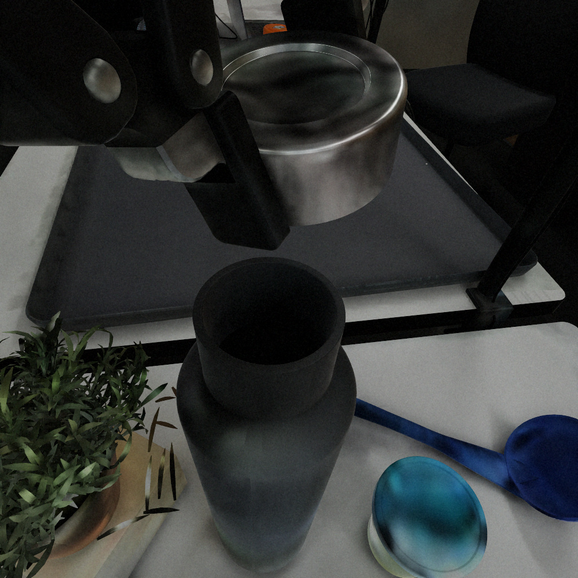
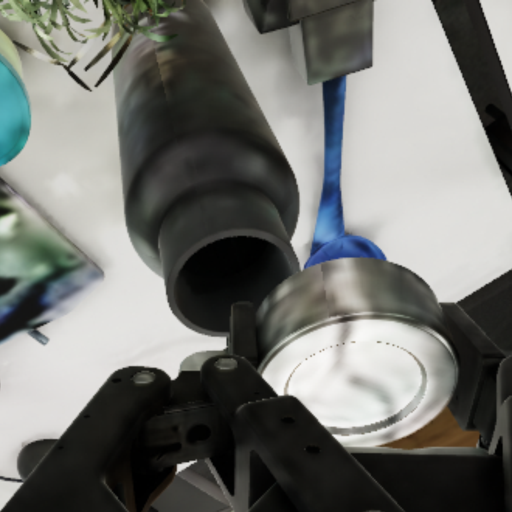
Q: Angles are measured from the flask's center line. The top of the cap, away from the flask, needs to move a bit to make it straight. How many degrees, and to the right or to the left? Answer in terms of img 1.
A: 6.4° to the right
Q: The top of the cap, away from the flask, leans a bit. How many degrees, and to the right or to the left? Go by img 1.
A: 6.4° to the left
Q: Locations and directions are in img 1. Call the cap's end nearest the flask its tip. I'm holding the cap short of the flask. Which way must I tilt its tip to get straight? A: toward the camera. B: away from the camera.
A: A
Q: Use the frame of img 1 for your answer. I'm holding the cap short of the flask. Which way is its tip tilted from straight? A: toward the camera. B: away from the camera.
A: B
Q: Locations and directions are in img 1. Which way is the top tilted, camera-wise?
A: Toward the camera.
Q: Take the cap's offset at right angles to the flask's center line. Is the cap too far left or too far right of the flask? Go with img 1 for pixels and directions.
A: right
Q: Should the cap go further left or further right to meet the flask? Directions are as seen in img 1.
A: left
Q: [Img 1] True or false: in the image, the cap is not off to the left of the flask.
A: True
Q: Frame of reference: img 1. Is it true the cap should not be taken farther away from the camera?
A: Yes
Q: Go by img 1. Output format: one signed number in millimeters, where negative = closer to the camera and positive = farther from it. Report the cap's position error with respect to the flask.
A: 27
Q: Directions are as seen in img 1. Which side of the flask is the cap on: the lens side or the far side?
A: the far side
